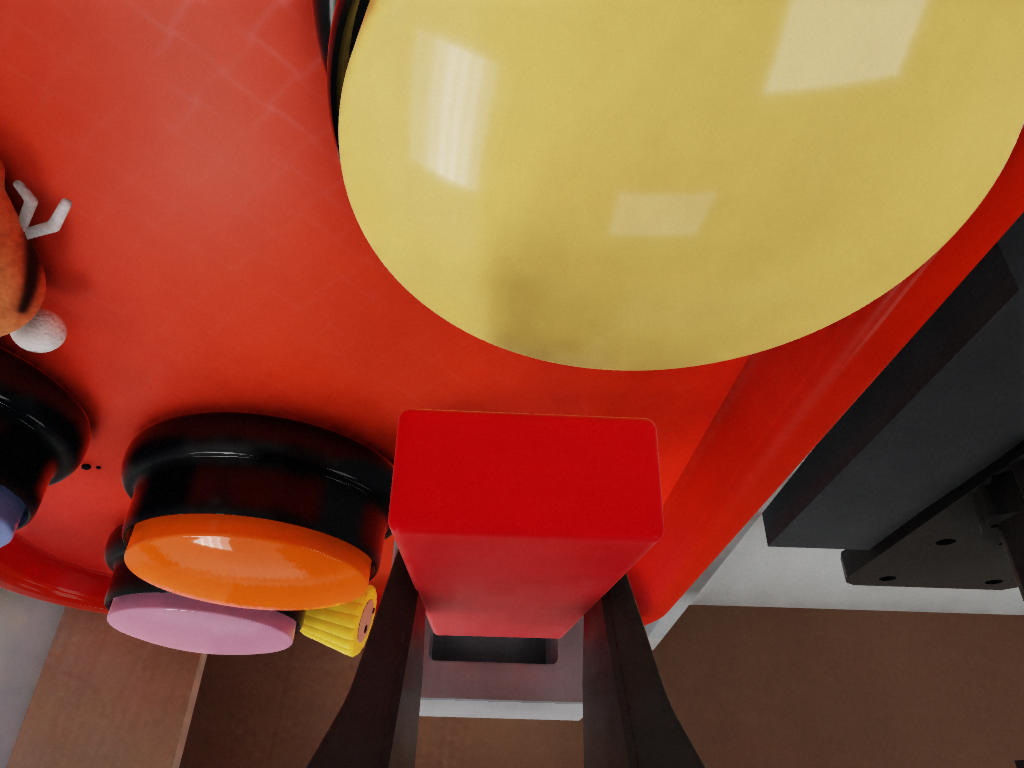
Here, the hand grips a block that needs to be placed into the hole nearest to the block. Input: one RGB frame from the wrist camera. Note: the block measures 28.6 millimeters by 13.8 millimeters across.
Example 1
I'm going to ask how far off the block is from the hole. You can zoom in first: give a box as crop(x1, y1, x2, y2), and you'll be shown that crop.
crop(190, 288, 670, 768)
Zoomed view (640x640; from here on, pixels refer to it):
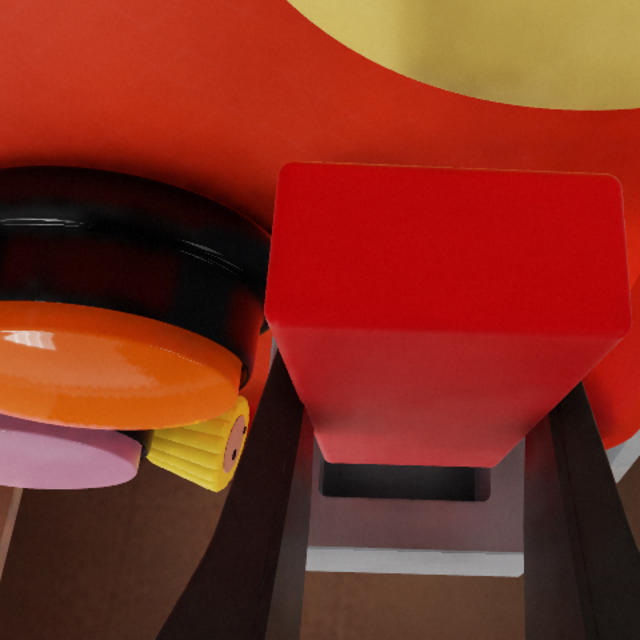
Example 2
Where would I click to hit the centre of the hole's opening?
(406, 453)
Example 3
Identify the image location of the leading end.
(412, 422)
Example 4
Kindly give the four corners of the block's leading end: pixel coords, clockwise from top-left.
(328, 376), (497, 382), (498, 468), (323, 463)
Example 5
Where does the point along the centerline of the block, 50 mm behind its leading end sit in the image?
(426, 355)
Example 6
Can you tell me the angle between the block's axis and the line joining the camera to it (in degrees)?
9 deg
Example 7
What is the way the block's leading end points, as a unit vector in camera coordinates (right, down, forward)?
[-0.05, 0.44, 0.90]
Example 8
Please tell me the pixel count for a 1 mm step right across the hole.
5.6
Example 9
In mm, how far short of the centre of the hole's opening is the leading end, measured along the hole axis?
Unclear from nearly end-on: roughly 0 to 19 mm. A look from the side would settle it.
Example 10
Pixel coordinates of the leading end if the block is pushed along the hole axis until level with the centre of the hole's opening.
(406, 444)
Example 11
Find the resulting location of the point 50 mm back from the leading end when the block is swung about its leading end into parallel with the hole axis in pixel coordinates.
(439, 311)
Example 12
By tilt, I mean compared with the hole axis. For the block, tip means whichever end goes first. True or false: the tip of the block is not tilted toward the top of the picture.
False
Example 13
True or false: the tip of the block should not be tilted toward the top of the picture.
True
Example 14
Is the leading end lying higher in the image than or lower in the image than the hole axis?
Higher
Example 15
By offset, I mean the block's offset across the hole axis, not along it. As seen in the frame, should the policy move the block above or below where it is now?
Below
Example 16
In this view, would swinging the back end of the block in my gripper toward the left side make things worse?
Yes
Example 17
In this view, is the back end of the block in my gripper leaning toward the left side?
Yes
